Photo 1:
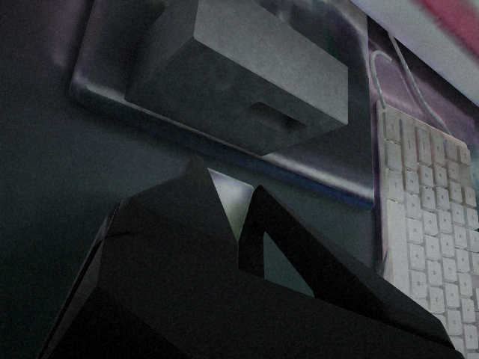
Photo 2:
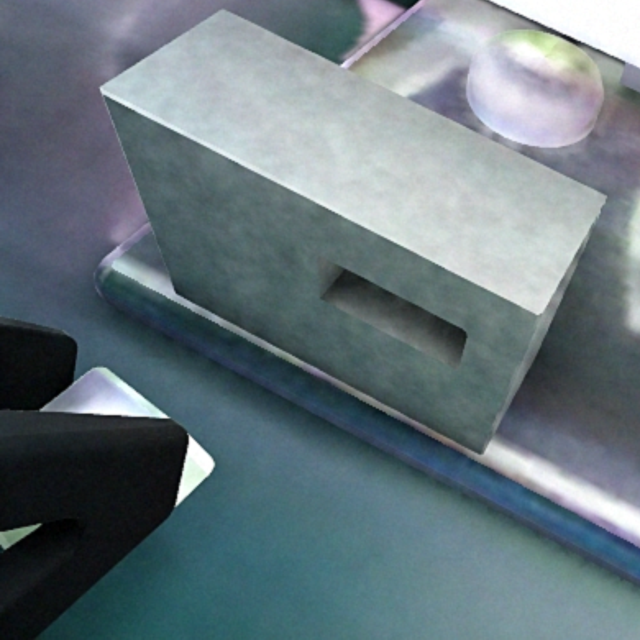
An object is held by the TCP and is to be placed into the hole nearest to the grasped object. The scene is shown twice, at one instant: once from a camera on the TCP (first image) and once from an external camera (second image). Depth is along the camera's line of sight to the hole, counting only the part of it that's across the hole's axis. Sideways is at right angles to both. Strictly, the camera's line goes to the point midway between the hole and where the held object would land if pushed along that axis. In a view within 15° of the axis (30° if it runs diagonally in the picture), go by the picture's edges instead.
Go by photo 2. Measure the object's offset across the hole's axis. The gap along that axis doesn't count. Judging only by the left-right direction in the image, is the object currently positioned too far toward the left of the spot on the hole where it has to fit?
Yes
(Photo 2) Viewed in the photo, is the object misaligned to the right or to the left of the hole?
Left
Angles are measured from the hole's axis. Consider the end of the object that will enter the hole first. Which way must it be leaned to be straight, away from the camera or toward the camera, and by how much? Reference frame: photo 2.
Away from the camera, 9.1°
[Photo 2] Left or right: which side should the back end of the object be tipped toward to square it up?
Right
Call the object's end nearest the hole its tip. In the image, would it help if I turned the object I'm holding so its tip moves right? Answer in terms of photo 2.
No
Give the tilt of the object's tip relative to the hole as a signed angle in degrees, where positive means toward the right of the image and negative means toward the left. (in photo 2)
+7.6°
